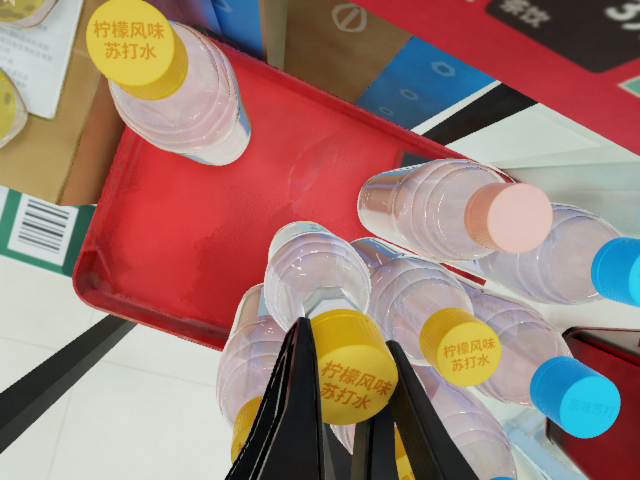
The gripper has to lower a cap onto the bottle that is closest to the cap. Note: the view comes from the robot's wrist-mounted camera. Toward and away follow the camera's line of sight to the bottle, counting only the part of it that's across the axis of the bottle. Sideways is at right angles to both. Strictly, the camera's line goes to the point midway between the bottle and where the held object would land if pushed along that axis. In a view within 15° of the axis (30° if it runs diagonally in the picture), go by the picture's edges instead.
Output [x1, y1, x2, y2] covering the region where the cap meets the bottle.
[230, 260, 410, 440]
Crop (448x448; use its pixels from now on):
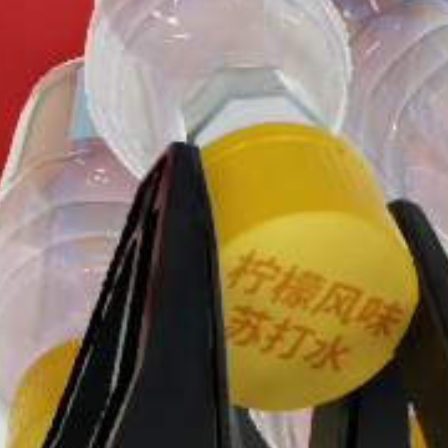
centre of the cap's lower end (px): (266, 220)
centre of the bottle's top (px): (259, 160)
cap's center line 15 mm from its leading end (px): (293, 296)
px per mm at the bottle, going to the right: 6.0
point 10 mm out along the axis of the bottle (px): (269, 182)
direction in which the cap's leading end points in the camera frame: [-0.18, -0.35, 0.92]
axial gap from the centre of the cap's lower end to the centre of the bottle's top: 28 mm
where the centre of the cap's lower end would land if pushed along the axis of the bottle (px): (239, 151)
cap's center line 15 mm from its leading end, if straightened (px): (286, 271)
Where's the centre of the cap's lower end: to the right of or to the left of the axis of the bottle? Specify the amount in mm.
left, 3 mm
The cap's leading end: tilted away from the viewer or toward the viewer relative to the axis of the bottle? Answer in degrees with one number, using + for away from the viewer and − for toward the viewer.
-14
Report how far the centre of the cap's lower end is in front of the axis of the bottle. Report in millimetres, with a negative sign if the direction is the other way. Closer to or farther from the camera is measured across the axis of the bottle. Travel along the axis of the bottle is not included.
3
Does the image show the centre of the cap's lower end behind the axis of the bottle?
no
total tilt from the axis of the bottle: 14°
